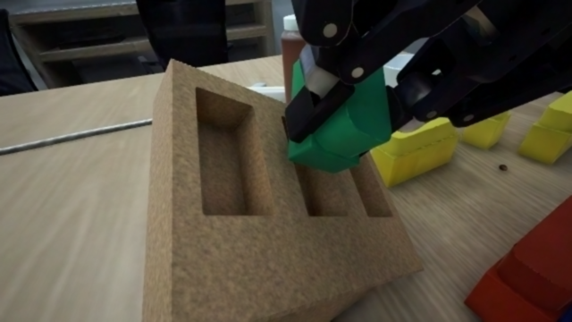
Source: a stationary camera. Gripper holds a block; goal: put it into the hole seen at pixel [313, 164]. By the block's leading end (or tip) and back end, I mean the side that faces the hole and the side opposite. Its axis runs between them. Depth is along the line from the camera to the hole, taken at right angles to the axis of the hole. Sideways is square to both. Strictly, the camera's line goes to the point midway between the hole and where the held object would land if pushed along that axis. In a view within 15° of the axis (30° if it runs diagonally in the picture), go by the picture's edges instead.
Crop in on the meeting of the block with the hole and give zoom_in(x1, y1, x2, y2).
zoom_in(200, 20, 470, 290)
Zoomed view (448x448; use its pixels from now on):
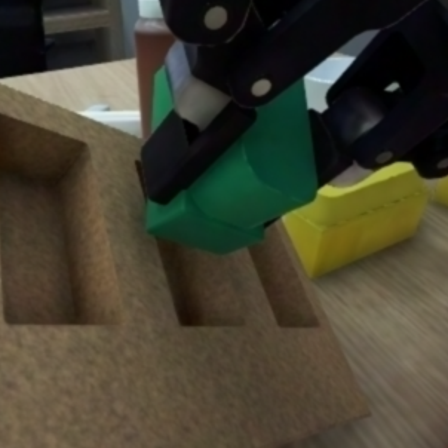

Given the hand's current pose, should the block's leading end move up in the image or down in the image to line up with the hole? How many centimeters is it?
2.12 cm down

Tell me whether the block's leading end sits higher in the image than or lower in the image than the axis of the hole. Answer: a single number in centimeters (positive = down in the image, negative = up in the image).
-2.12

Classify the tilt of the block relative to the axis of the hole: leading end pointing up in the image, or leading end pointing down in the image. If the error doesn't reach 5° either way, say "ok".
up

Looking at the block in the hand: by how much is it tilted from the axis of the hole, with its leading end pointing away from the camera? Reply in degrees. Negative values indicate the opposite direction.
14

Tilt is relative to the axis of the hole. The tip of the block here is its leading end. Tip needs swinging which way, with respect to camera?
Toward the camera.

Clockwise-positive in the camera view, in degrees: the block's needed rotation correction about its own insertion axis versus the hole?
-9°

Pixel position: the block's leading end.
[187, 162]

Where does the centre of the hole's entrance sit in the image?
[188, 240]

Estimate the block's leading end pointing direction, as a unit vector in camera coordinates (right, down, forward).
[-0.53, 0.30, 0.79]

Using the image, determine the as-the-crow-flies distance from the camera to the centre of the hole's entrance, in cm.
14.2 cm

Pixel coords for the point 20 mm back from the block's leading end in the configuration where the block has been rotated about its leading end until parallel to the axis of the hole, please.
[229, 123]

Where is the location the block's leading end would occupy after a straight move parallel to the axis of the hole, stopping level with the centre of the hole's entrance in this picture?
[161, 185]
